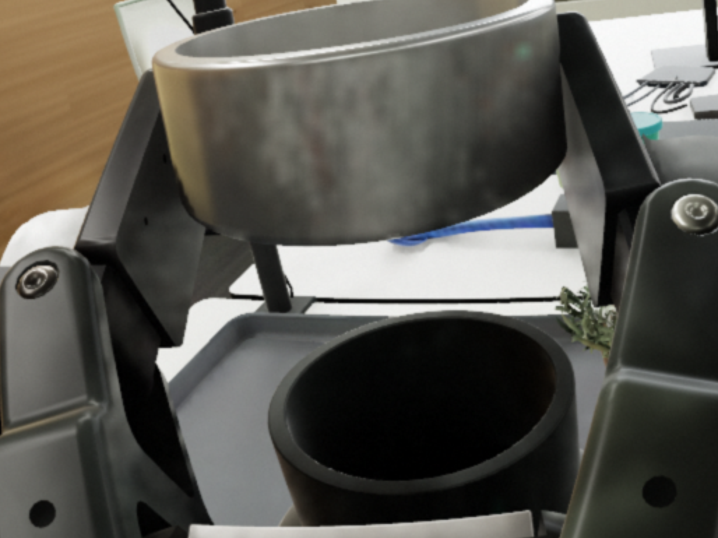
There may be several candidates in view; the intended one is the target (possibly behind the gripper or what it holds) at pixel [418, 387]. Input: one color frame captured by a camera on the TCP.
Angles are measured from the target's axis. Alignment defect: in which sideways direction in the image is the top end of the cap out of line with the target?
Right

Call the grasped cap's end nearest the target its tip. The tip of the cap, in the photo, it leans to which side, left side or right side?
left

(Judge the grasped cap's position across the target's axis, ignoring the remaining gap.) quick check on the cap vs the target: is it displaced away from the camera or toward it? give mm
away from the camera, 6.0 mm
